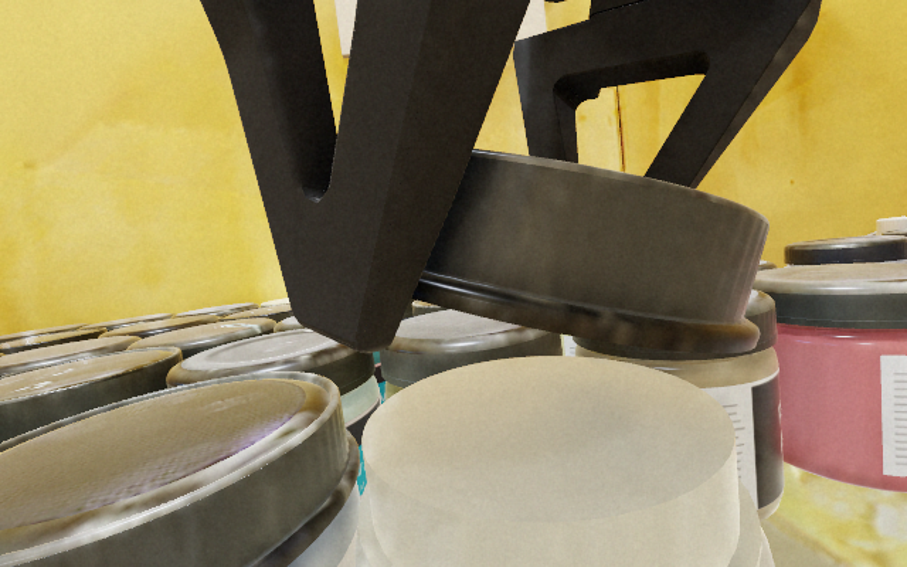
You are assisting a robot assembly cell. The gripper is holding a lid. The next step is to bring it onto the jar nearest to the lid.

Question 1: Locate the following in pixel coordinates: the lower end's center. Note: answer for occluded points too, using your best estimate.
(515, 280)

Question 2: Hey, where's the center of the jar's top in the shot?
(530, 404)

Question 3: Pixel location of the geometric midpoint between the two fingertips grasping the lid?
(507, 317)

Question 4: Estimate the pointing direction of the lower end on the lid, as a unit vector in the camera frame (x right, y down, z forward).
[-0.18, 0.97, 0.15]

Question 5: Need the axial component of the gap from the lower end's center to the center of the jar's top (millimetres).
23 mm

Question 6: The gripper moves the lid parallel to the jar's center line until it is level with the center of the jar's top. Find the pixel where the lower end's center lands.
(527, 402)

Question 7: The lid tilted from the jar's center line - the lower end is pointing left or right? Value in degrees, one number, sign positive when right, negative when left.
-18

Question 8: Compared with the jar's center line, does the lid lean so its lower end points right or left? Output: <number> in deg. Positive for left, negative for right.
18

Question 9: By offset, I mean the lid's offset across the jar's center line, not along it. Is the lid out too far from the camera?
Yes

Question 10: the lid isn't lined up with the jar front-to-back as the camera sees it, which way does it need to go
forward, toward the camera

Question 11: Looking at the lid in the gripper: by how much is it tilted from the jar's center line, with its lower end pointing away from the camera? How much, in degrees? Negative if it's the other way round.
1
